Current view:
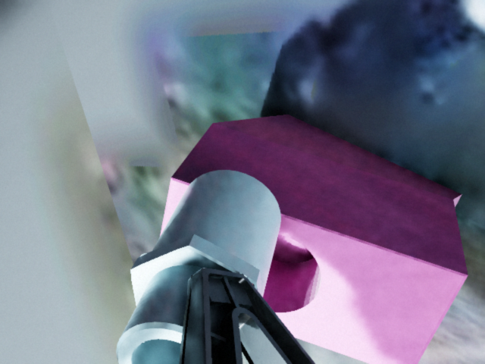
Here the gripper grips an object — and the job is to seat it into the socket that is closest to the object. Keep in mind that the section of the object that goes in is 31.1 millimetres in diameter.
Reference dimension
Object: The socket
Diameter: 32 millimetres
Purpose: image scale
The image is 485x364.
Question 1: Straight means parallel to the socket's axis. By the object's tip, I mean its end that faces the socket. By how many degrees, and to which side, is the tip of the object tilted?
2.8° to the left
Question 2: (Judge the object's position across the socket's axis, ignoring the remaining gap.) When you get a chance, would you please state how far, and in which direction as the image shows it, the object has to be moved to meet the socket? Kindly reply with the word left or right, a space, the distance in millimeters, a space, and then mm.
right 19.4 mm
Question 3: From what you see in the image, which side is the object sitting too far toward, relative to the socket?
The left
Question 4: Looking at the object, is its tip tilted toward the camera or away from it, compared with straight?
toward
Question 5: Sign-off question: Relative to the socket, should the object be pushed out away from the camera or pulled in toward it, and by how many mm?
Out away from the camera, 19.5 mm
